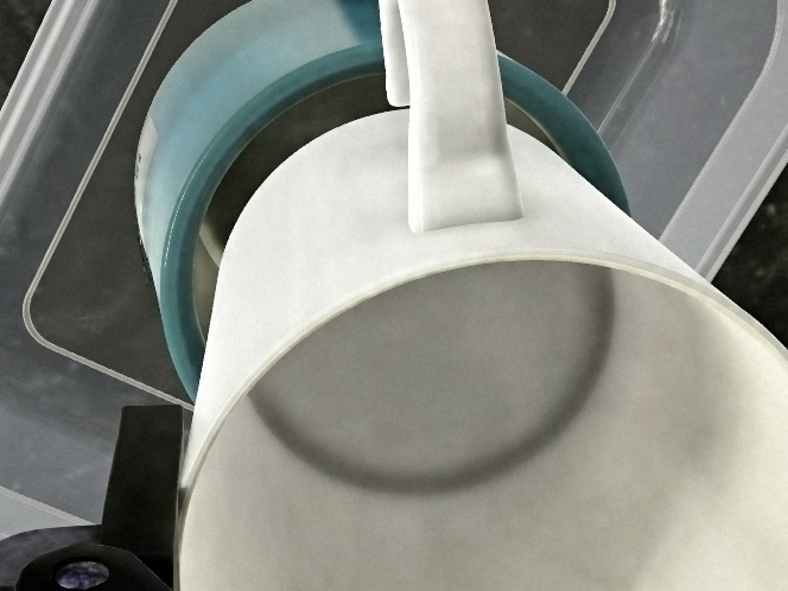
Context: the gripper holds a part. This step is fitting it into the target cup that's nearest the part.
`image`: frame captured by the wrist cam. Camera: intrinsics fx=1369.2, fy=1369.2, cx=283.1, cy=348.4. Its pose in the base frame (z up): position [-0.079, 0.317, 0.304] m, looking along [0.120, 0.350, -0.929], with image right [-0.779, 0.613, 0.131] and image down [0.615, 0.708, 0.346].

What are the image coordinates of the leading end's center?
(417,307)
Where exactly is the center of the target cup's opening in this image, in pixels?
(403,286)
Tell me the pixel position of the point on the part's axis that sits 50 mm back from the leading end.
(464,441)
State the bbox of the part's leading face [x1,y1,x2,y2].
[215, 107, 618, 487]
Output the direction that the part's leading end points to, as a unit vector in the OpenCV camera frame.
[-0.03, -0.37, 0.93]
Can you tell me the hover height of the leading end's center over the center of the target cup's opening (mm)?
10.5 mm
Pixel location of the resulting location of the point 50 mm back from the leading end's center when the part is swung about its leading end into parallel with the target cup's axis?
(504,432)
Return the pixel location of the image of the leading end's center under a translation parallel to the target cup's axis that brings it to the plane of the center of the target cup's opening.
(403,287)
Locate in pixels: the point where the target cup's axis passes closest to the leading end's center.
(417,306)
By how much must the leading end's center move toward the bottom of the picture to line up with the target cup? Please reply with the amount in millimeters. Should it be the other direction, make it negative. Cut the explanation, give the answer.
-0.2
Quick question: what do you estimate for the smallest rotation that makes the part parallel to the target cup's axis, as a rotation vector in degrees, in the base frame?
[-3, -5, 0]
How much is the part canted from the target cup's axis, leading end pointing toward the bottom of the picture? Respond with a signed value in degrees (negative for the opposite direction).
-1
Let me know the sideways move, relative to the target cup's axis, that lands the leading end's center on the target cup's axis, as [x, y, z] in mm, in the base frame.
[-0.1, -0.2, 0.0]
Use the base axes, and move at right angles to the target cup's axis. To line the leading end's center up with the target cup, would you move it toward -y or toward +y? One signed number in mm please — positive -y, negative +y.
0.2
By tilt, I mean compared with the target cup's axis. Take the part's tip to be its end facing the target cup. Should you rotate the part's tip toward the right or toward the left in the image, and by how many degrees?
Toward the left, 6°
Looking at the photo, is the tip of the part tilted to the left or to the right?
To the right.
